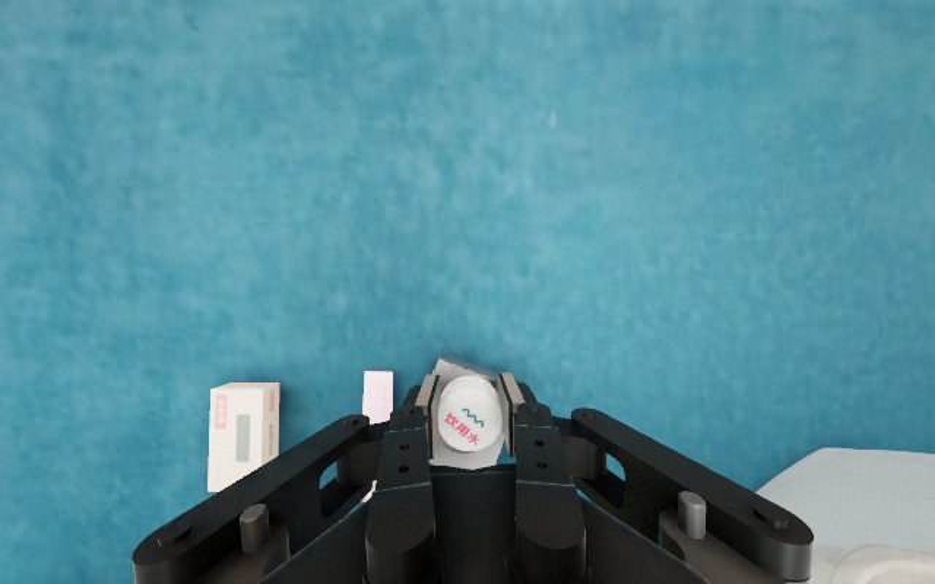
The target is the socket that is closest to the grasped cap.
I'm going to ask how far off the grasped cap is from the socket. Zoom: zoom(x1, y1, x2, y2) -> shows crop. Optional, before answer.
zoom(390, 310, 580, 500)
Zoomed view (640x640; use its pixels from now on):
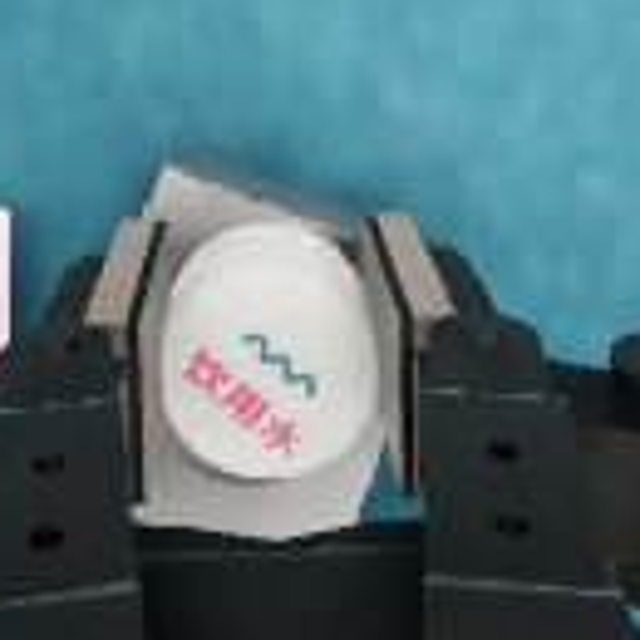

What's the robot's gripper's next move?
Swing the grasped cap's back end 2 deg left and 7 deg closer to the camera, pivoting on its leading end. Shift the grasped cap 3.0 mm left and 10.5 mm farther from the camera. Then push it straight in.
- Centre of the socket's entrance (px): (243, 380)
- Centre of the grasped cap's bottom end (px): (267, 322)
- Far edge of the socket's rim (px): (235, 486)
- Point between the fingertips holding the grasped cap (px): (267, 298)
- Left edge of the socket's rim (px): (140, 370)
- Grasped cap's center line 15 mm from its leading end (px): (268, 371)
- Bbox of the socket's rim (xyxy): [140, 274, 347, 486]
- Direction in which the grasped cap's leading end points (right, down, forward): [-0.01, -0.08, 1.00]
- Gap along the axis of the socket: 4.3 mm
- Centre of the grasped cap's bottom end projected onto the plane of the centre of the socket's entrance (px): (268, 313)
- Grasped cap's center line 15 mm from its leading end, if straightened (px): (265, 357)
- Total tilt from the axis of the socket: 8 deg
